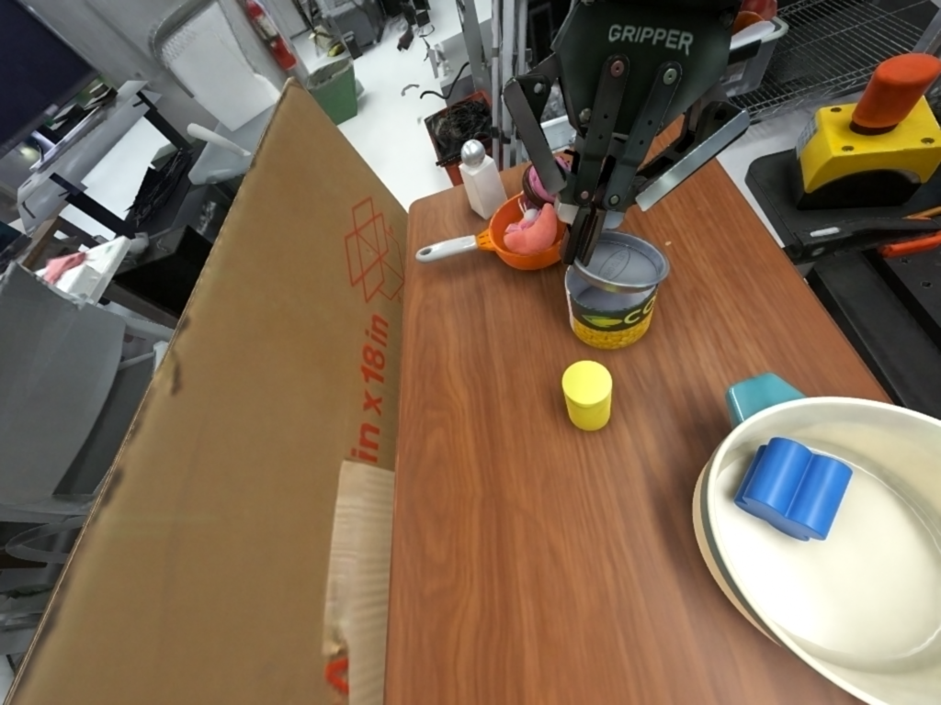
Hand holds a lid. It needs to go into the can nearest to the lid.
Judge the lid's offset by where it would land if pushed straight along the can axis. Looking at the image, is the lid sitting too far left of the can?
No
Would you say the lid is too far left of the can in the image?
No
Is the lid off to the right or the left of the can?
It's off to the right.
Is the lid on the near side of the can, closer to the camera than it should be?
Yes
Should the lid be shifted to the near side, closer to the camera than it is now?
No
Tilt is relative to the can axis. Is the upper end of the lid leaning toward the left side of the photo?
No
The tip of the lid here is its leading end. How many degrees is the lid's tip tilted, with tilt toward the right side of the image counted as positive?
-16°
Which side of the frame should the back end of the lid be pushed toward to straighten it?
Left
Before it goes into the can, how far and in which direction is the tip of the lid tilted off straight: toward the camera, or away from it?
17° toward the camera
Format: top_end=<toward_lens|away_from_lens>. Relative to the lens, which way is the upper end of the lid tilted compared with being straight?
top_end=away_from_lens
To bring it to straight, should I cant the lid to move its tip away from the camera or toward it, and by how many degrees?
Tip away from the camera, 17°
